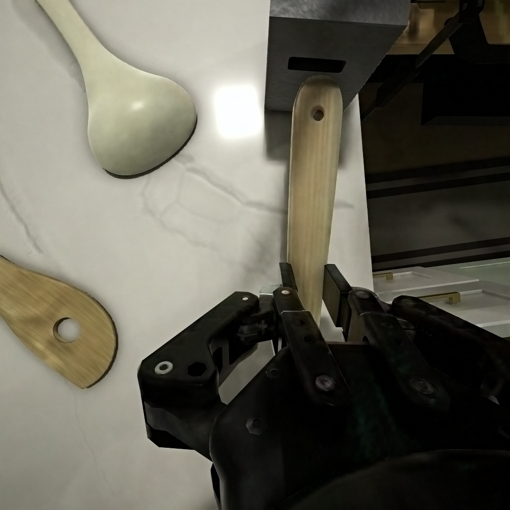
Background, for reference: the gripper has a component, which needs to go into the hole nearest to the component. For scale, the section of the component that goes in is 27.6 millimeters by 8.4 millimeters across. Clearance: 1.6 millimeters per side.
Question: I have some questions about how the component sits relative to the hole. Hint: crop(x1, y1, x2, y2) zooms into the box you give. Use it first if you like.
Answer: crop(230, 10, 490, 270)
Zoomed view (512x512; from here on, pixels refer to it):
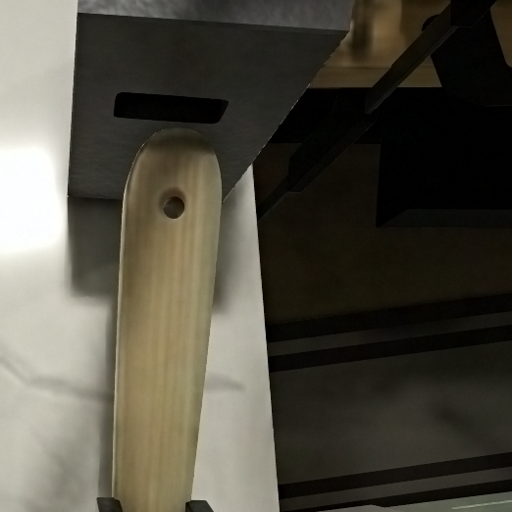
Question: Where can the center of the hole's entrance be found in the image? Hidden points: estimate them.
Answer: (169, 108)
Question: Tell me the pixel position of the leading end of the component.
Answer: (177, 132)
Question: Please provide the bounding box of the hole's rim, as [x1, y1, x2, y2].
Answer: [111, 91, 231, 124]
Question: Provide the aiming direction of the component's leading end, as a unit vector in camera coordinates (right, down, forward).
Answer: [0.05, -0.98, -0.17]
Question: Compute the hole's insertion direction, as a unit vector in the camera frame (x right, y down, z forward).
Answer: [0.07, -0.99, -0.10]
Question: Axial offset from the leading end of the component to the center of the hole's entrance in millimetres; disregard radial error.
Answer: 5.3 mm
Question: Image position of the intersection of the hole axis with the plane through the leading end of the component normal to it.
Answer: (167, 128)
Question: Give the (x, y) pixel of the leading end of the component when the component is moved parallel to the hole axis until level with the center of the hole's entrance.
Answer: (178, 112)
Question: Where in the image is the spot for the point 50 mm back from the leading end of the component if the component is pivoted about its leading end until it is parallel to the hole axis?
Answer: (161, 313)
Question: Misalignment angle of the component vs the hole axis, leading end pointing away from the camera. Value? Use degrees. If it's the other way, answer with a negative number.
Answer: -4
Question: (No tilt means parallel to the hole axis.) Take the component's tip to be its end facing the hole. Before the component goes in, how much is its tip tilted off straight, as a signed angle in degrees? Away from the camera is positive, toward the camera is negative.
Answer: -4°
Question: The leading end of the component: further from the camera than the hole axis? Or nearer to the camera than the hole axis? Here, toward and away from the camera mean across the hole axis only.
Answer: Further
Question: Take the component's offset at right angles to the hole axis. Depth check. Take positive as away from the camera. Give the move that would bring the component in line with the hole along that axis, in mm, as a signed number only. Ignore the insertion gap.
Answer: -2.0
